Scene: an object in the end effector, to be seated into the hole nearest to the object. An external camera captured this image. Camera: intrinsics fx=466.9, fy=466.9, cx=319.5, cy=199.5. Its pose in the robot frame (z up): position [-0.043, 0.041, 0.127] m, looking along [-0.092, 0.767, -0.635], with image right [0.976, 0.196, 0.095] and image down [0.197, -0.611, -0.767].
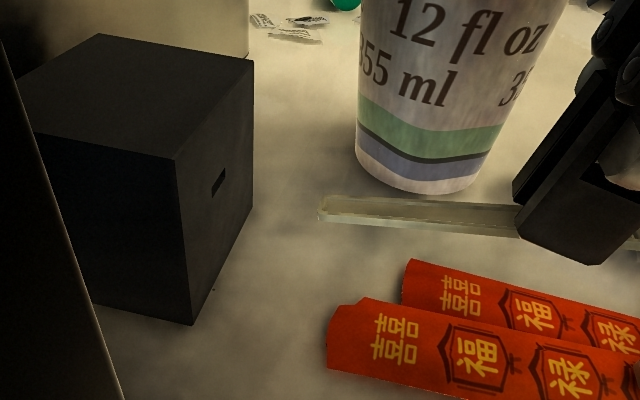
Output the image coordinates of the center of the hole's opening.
x=218, y=182

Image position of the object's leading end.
x=319, y=207

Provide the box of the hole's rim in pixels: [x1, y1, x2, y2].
[211, 166, 225, 198]

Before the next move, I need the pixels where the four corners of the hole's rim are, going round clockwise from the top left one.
x=225, y=166, x=225, y=177, x=211, y=198, x=211, y=188

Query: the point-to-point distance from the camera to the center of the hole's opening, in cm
14.5 cm

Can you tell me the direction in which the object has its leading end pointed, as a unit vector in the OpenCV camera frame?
[-0.97, -0.07, 0.23]

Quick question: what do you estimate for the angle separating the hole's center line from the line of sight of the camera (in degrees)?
72

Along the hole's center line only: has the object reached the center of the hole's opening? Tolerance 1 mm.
No

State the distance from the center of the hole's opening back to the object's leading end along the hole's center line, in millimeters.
31.9

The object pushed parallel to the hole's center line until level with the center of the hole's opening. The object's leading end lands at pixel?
x=216, y=186

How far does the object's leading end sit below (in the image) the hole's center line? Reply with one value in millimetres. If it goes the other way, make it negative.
+1.3

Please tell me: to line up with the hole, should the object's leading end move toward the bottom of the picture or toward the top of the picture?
Up

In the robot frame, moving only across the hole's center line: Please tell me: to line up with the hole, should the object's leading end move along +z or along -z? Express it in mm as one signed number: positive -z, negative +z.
-0.2

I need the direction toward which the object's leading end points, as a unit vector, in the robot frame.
[-0.98, 0.03, -0.19]

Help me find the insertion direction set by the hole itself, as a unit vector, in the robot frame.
[-1.00, 0.00, 0.00]

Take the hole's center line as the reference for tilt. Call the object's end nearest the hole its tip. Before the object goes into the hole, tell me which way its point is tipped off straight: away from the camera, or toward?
Away

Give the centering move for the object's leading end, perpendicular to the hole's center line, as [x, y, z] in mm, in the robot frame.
[0.0, 1.7, 0.2]

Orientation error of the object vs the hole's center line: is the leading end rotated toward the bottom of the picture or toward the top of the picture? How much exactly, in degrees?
7° down

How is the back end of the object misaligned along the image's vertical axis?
Tilted up
